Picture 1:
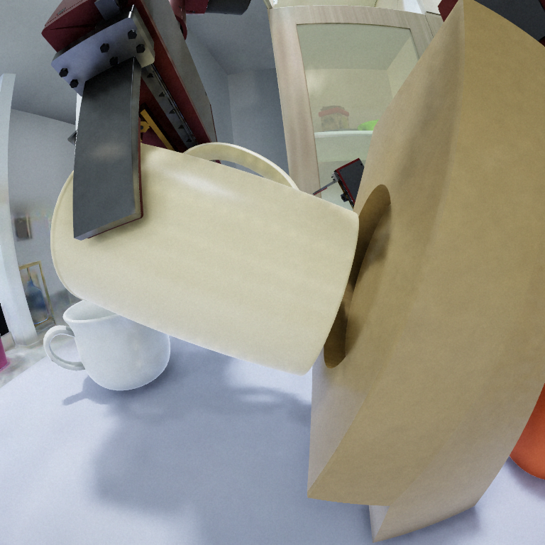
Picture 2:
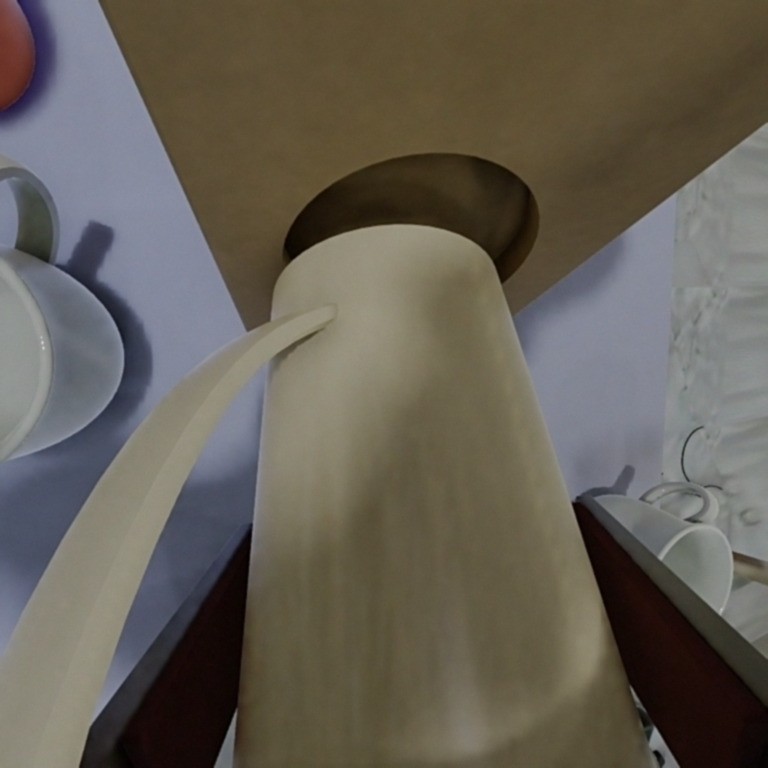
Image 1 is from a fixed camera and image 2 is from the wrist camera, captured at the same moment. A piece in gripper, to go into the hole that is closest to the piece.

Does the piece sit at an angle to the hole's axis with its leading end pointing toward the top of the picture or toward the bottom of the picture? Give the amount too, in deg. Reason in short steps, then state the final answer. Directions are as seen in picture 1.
Leading end at [328, 294]
50 mm back along its center line: [213, 255]
If it were straight, that would be at [211, 260]
The difference has a component of 4.7 px toward the top of the picture
At about 2.39 px/mm, that's 4.7 / 2.39 = 2.0 mm
Its back end leans asin(2.0 / 50) = 2° that way, so its leading end points toward the bottom of the picture
So: 2 degrees down
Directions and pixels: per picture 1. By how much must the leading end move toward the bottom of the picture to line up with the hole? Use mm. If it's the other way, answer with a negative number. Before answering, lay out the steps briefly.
Leading end at [328, 294], hole at [352, 275]
Gap along the axis ≈ 5.9 mm
Pushed straight in, it lands at [342, 298]
Its miss has a component of 25.4 px toward the bottom of the picture
Scale that way ≈ 2.57 px/mm
Offset = 25.4 / 2.57 = 9.9 mm
So: -9.9
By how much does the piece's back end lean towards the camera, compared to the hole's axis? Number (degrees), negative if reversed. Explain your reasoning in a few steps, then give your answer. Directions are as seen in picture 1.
Leading end at [328, 294]
50 mm back along its center line: [213, 255]
If it were straight, that would be at [211, 260]
The difference has a component of 0.6 px further from the camera
At about 0.73 px/mm, that's 0.6 / 0.73 = 0.8 mm
Its back end leans asin(0.8 / 50) = 1° that way, so its leading end points nearer to the camera
So: -1
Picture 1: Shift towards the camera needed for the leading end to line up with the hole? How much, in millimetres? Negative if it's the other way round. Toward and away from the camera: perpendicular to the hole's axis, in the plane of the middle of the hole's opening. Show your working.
Picture 1: leading end at [328, 294], hole at [352, 275]
Picture 2: leading end at [385, 306], hole at [408, 270]
Let g be the gap along the axis, d the offset away from picture 1's camera, and s the offset downward in picture 1
s ≈ 9.9 mm
In picture 1 it looks 7.1 mm out along the axis: 0.98 g + 0.2 d - 0.01 s = 7.1
In picture 2 it looks -8.8 mm across the axis (right is positive): -0.98 d - 0.2 s = -8.8
Solving: g = 5.9 mm, d = 7.0 mm
So: 7.0
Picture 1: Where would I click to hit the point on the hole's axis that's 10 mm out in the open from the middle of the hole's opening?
[327, 267]
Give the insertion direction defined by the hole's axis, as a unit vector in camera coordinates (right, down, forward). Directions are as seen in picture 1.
[0.96, 0.28, -0.08]
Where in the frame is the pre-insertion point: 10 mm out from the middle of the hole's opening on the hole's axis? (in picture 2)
[412, 300]
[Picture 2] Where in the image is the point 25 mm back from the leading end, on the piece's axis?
[393, 381]
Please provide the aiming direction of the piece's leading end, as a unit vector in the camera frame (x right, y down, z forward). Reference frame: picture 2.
[-0.10, -0.95, 0.29]
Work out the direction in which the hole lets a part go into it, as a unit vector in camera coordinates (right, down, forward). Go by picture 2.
[-0.11, -0.96, 0.25]
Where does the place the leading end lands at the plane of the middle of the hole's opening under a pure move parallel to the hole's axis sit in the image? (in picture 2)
[383, 290]
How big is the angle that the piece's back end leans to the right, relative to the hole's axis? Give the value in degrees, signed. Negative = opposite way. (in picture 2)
-1
